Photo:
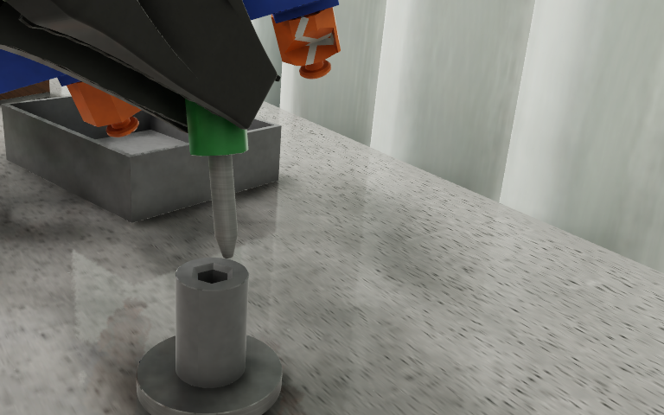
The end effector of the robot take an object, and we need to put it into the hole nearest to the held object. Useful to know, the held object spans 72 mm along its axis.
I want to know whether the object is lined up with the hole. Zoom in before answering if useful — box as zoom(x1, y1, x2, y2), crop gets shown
zoom(170, 170, 330, 330)
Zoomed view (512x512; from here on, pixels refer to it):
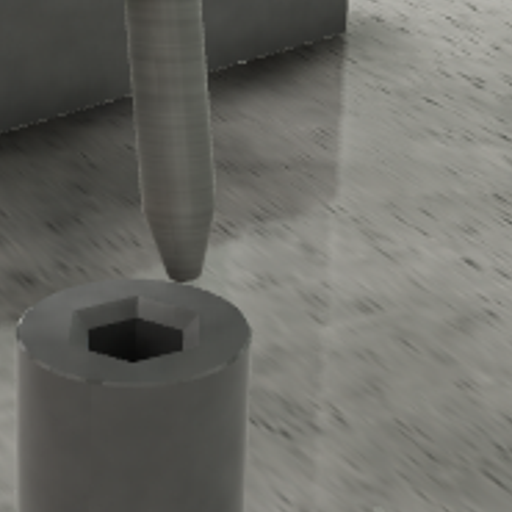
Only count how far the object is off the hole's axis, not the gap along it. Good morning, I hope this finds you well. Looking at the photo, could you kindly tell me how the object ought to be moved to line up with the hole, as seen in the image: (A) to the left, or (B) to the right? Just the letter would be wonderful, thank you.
A
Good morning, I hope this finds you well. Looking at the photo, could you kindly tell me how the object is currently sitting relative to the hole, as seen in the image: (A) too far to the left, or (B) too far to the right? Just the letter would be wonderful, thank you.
B
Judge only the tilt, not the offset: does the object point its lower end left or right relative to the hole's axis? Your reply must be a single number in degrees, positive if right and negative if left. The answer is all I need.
6
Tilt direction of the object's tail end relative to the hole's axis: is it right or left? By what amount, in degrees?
Left, 6°
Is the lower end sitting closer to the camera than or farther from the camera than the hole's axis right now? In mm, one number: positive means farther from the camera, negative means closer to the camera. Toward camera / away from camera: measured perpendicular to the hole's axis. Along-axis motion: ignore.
2.3
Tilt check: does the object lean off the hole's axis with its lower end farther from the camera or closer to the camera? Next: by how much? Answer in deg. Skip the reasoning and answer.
Closer, 11°
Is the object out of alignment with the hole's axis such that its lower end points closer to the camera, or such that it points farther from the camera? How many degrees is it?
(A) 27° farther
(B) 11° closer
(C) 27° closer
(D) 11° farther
B
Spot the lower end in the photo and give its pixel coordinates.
(185, 278)
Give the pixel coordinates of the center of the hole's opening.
(134, 328)
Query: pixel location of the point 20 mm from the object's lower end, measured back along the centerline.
(168, 71)
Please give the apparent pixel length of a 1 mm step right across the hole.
10.7
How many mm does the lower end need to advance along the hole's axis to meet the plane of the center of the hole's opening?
4.2 mm
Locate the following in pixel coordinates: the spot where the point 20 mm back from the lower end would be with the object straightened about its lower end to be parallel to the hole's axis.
(191, 82)
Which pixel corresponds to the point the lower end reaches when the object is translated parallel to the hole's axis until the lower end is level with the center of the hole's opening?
(184, 317)
